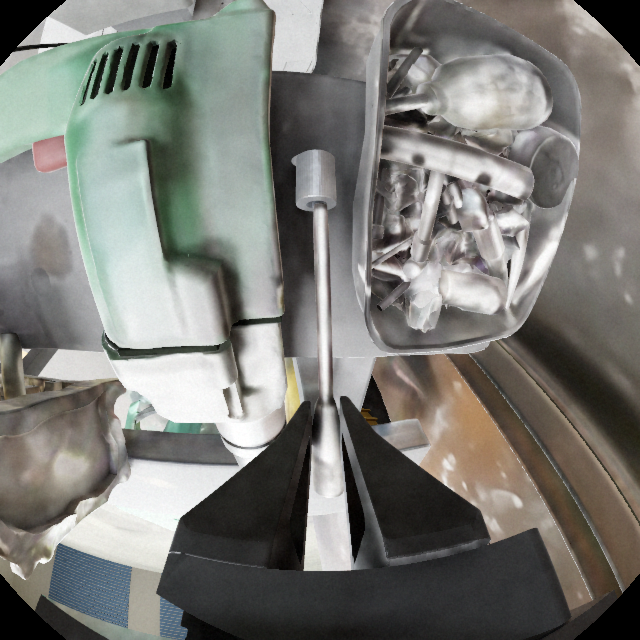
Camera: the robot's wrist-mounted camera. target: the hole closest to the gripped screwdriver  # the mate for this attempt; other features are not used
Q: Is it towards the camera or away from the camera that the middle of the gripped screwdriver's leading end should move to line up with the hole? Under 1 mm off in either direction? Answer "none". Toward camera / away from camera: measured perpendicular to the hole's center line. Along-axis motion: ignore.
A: Away

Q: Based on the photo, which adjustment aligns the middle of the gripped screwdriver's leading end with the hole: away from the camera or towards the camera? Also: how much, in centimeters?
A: Away, 0.18 cm

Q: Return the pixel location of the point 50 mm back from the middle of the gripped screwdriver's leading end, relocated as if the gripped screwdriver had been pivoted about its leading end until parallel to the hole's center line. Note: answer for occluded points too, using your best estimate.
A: (323, 341)

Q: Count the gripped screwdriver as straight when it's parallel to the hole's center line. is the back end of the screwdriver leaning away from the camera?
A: yes

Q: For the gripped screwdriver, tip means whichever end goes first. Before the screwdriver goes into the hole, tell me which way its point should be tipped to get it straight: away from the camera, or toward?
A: Away

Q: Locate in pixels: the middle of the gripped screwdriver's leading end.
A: (320, 203)

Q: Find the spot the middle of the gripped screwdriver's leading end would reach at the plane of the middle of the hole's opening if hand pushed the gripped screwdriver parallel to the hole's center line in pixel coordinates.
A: (320, 202)

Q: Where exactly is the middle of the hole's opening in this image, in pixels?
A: (316, 204)

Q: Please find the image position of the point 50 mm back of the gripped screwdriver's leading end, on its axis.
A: (323, 338)

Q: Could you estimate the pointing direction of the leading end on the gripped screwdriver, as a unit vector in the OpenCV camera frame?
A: [-0.03, -0.99, -0.15]

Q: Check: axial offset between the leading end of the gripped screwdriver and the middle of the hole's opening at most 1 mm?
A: Yes

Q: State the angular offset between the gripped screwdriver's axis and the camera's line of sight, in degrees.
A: 75°
